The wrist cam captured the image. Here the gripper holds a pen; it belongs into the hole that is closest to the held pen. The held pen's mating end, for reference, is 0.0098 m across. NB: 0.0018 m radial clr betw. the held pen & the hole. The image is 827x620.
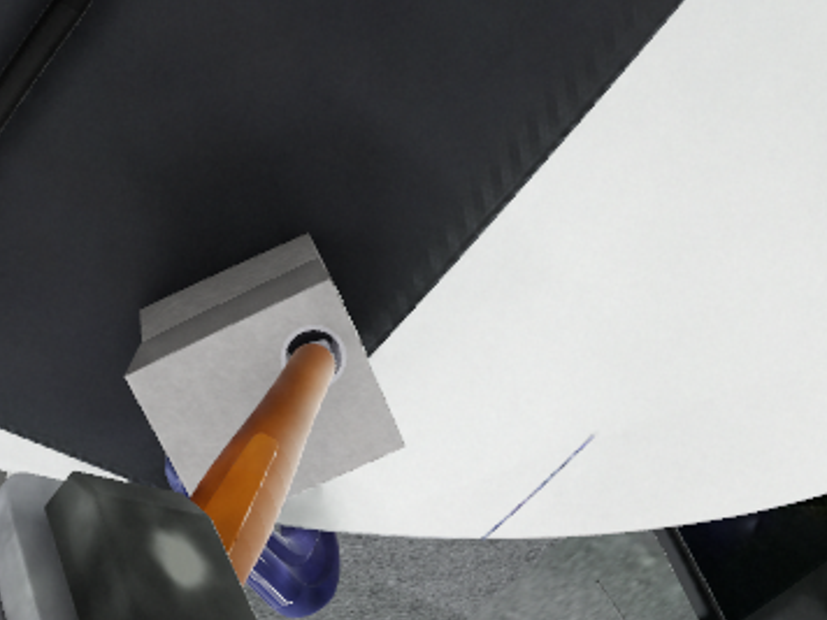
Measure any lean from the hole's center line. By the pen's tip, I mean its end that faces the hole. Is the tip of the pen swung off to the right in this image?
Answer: Yes.
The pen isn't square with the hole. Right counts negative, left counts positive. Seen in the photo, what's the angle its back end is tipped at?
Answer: 12°
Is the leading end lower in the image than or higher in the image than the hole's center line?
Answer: Higher
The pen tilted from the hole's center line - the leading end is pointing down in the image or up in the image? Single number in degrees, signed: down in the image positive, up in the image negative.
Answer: -1
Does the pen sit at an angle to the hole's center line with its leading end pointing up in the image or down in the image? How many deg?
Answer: Up, 1°
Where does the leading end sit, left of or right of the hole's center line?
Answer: Right
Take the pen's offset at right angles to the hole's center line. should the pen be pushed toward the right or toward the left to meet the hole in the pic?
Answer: toward the left
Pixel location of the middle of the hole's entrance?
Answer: [313, 357]
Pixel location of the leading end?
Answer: [323, 345]
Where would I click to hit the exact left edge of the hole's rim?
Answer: [285, 356]
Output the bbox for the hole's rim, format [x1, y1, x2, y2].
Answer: [285, 329, 341, 384]
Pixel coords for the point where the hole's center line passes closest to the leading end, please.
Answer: [314, 359]
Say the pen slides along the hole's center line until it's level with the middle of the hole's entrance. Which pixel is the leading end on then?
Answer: [323, 343]
